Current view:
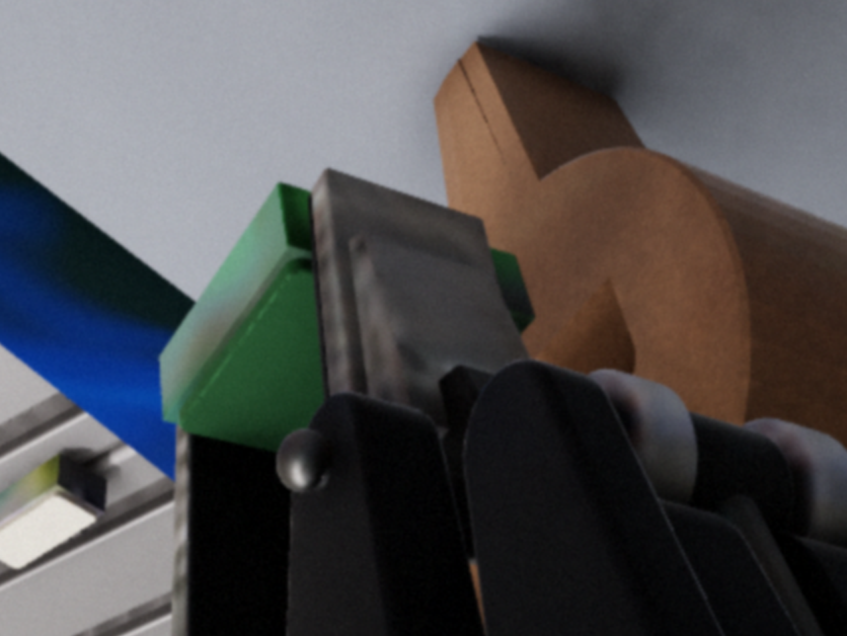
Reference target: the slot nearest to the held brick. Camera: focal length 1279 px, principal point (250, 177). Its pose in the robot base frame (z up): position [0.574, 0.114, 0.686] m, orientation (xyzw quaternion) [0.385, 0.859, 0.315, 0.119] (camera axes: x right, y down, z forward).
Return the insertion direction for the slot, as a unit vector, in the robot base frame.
[-0.28, 0.96, 0.00]
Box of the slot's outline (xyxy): [464, 276, 641, 526]

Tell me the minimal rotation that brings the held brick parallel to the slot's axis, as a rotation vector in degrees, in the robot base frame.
[4, 1, 1]

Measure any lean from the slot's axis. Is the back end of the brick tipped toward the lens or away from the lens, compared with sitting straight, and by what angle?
Toward the lens, 4°

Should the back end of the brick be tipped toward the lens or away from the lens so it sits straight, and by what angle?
Away from the lens, 4°

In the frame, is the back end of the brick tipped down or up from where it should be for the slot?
down
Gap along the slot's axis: 21.3 mm
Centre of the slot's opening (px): (544, 404)
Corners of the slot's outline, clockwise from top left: (609, 276), (641, 364), (483, 526), (464, 437)
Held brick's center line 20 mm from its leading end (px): (310, 336)

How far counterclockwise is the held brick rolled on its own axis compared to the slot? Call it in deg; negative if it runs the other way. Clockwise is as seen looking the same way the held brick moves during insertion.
-2

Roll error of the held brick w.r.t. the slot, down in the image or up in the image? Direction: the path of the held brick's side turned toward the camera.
Down

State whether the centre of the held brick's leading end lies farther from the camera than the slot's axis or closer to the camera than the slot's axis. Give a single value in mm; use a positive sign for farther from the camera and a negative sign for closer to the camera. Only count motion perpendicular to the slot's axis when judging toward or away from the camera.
-12.2

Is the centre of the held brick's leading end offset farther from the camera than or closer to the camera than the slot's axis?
Closer
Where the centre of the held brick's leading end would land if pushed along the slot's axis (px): (597, 420)

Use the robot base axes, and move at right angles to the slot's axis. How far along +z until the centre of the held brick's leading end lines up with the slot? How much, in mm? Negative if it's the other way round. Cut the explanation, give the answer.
-9.0
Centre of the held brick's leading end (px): (453, 374)

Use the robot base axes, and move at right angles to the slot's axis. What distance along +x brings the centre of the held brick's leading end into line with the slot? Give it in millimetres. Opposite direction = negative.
+7.8
